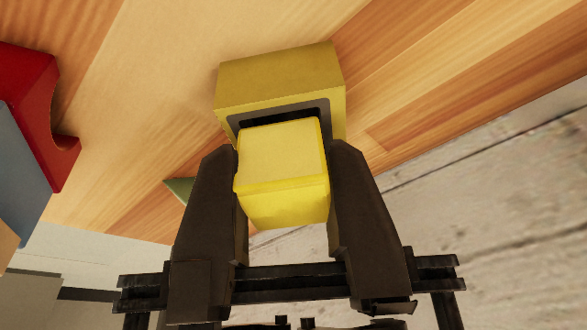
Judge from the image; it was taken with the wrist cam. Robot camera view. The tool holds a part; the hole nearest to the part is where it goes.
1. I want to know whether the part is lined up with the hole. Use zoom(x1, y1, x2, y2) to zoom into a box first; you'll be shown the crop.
zoom(160, 60, 340, 240)
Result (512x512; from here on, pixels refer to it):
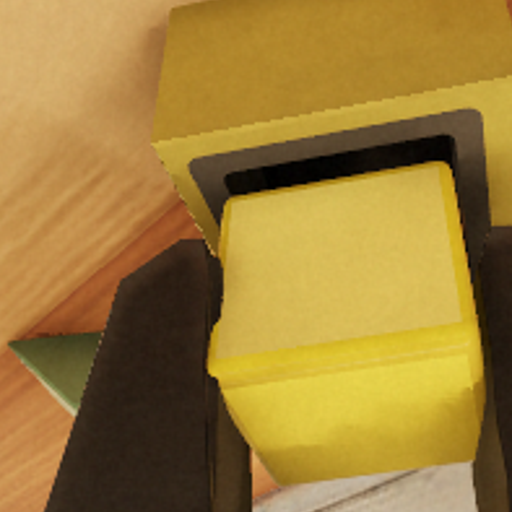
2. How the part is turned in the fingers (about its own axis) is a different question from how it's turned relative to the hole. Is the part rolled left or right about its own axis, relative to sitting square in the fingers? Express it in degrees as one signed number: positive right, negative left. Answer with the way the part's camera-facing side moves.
-9
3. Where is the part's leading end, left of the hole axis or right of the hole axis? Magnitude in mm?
1 mm left
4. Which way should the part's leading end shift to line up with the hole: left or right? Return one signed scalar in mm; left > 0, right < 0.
-1
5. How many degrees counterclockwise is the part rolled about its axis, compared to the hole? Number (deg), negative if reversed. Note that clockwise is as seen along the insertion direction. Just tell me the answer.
0
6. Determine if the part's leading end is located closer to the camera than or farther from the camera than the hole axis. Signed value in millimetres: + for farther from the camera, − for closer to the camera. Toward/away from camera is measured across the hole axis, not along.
0
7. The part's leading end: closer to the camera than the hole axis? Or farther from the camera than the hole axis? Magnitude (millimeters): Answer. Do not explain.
0 mm
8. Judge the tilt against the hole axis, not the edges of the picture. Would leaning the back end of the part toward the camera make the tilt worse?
Yes
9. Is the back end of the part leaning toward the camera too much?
Yes
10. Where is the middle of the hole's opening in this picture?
(357, 227)
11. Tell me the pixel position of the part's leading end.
(355, 246)
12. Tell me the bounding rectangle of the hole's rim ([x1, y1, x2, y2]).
[220, 132, 471, 302]
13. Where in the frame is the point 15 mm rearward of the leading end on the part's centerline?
(359, 330)
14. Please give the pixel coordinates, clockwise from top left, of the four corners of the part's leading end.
(222, 192), (448, 152), (468, 291), (281, 320)
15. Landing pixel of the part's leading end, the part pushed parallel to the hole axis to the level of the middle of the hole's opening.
(354, 229)
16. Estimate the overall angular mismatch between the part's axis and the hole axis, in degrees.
4
